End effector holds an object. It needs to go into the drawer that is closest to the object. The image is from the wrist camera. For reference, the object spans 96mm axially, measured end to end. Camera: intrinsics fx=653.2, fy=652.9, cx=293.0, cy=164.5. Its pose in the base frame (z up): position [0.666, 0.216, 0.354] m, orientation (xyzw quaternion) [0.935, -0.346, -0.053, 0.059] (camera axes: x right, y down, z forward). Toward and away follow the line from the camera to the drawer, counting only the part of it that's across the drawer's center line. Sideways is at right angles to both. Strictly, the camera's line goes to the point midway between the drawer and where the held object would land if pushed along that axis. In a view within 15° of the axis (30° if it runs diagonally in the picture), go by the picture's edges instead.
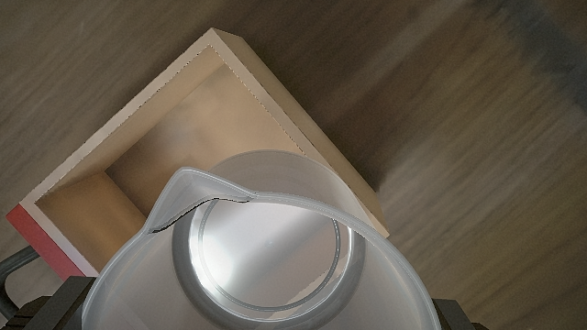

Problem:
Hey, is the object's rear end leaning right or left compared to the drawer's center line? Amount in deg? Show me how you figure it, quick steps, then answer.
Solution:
Leading end at x=269, y=243
50 mm back along its center line: x=265, y=294
If it were straight, that would be at x=252, y=291
The difference has a component of 12.8 px right
At about 3.69 px/mm, that's 12.8 / 3.69 = 3.5 mm
Its rear end leans asin(3.5 / 50) = 4° that way, so its leading end points left
Answer: right, 4 deg
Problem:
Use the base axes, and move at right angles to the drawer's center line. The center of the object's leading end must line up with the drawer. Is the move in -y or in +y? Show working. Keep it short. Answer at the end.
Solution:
Move right ≈ -27.0 mm, along [0.30, -0.95, 0.00]
Move away from the camera ≈ 19.5 mm, along [-0.95, -0.30, 0.00]
y: -27.0 × -0.95 + 19.5 × -0.3 = 19.8 mm
Answer: +y
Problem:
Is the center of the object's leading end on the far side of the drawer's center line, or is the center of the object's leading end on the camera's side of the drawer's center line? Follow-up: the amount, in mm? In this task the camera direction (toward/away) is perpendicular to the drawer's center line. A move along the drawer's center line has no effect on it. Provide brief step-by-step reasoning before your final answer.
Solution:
Leading end at x=269, y=243, drawer at x=201, y=217
Gap along the axis ≈ 47.6 mm
Pushed straight in, it lands at x=280, y=212
Its miss has a component of 45.2 px towards the camera
Scale that way ≈ 2.31 px/mm
Offset = 45.2 / 2.31 = 19.6 mm
Answer: camera's side, 19.6 mm
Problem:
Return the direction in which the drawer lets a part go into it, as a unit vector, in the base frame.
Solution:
[0.00, 0.00, -1.00]
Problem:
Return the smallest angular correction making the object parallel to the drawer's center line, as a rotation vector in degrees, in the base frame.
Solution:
[-3, -3, 0]
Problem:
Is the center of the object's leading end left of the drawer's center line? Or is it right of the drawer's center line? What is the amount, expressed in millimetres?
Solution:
right, 27.0 mm
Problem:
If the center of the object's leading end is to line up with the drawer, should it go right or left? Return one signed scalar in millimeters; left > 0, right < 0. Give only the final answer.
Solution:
27.0
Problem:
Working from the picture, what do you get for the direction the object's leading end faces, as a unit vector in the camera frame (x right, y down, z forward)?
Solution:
[-0.02, -0.16, 0.99]
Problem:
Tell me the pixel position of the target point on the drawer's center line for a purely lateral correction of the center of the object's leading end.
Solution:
x=174, y=248
